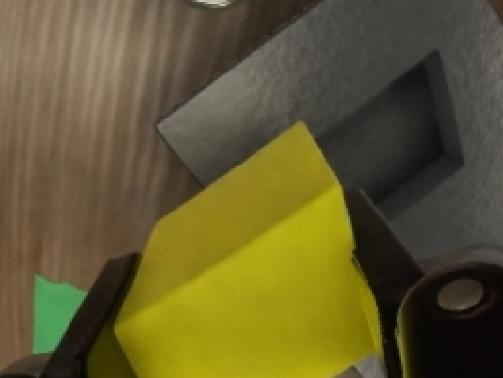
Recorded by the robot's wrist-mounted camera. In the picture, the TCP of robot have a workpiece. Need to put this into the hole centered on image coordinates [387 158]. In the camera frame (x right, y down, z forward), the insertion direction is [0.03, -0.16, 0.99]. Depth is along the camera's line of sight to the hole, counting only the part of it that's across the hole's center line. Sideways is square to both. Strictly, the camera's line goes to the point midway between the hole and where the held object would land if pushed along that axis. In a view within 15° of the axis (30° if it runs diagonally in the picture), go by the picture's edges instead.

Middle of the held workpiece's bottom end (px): (246, 231)
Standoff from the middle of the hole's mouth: 9.0 mm
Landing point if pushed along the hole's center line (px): (246, 216)
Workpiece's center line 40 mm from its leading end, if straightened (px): (245, 341)

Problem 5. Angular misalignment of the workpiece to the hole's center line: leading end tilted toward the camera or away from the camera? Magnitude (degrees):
Toward, 1.2°

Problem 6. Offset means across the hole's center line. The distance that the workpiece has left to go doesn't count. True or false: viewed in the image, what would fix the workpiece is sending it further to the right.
True

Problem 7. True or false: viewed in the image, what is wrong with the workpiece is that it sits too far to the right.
False

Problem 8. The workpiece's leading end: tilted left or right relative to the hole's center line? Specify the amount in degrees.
Right, 0.6°
